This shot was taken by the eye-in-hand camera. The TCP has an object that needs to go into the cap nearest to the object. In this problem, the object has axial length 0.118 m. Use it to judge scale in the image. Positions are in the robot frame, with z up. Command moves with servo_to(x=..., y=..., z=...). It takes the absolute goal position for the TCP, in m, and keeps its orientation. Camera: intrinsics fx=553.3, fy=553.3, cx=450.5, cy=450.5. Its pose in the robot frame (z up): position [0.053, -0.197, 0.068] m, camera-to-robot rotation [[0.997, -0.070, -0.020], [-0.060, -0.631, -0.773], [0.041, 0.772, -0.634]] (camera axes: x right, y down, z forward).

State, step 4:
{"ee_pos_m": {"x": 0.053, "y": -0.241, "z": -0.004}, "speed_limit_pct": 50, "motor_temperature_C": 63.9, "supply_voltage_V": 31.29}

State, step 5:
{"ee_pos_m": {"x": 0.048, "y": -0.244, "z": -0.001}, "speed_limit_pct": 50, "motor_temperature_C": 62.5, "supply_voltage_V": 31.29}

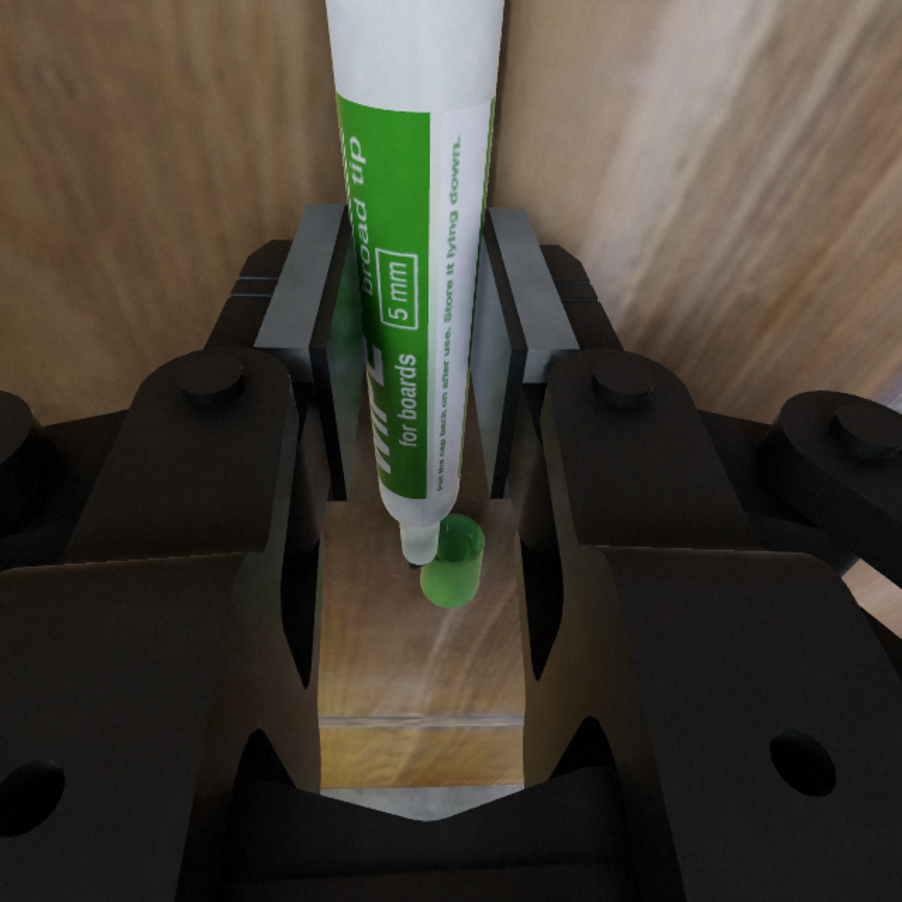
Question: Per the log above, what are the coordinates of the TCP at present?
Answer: {"x": 0.048, "y": -0.244, "z": -0.001}
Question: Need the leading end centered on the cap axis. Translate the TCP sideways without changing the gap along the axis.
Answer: servo_to(x=0.058, y=-0.245, z=-0.010)
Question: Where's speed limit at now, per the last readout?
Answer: 50%
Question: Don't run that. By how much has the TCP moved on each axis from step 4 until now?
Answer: {"x": -0.005, "y": -0.003, "z": 0.003}
